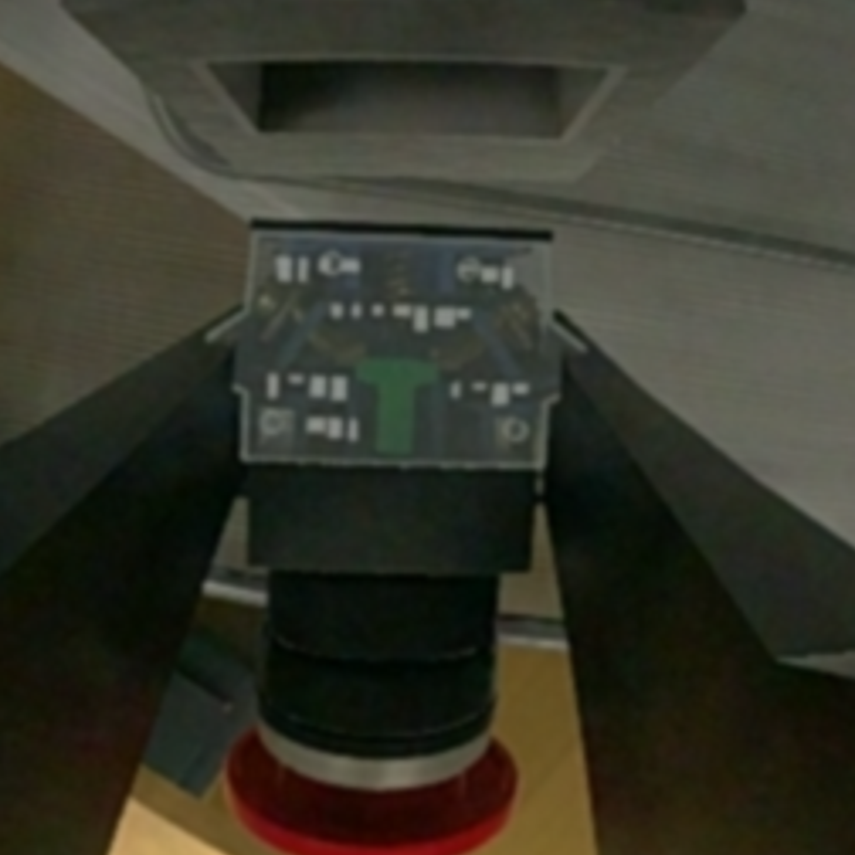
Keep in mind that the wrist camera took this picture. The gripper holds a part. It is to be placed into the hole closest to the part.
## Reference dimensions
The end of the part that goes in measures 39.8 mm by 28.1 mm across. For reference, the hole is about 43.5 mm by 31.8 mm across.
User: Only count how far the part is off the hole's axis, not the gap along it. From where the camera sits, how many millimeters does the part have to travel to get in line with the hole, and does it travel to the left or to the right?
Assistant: 1 mm, to the right
